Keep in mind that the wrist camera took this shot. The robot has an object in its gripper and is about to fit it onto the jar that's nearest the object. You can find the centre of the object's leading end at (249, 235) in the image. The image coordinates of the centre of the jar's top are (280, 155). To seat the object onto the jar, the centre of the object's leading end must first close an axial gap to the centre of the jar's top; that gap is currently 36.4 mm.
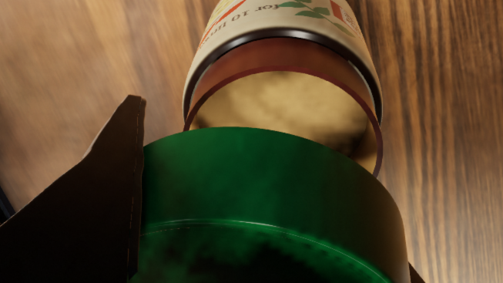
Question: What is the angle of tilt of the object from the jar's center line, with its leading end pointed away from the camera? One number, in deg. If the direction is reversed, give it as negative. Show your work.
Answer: Leading end at (249, 235)
10 mm back along its center line: (244, 276)
If it were straight, that would be at (246, 271)
The difference has a component of 6.0 px farther from the camera
At about 3.4 px/mm, that's 6.0 / 3.4 = 1.8 mm
Its tail end leans asin(1.8 / 10) = 10° that way, so its leading end points closer to the camera
Answer: -10
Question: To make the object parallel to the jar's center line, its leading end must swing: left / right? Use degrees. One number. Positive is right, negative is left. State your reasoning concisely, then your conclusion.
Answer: Leading end at (249, 235)
10 mm back along its center line: (244, 276)
If it were straight, that would be at (246, 271)
The difference has a component of 2.3 px left
At about 4.79 px/mm, that's 2.3 / 4.79 = 0.5 mm
Its tail end leans asin(0.5 / 10) = 3° that way, so its leading end points right
Answer: -3
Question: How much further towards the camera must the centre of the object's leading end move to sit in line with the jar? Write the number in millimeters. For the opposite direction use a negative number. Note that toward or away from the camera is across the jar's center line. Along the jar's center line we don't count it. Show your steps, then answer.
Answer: Leading end at (249, 235), jar at (280, 155)
Gap along the axis ≈ 36.4 mm
Pushed straight on, it lands at (257, 140)
Its miss has a component of 13.0 px closer to the camera
Scale that way ≈ 2.82 px/mm
Offset = 13.0 / 2.82 = 4.6 mm
Answer: -4.6
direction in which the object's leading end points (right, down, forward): [0.11, -0.59, 0.80]
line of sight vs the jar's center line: 37°
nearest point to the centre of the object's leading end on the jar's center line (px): (279, 252)
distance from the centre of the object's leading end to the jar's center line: 8.3 mm
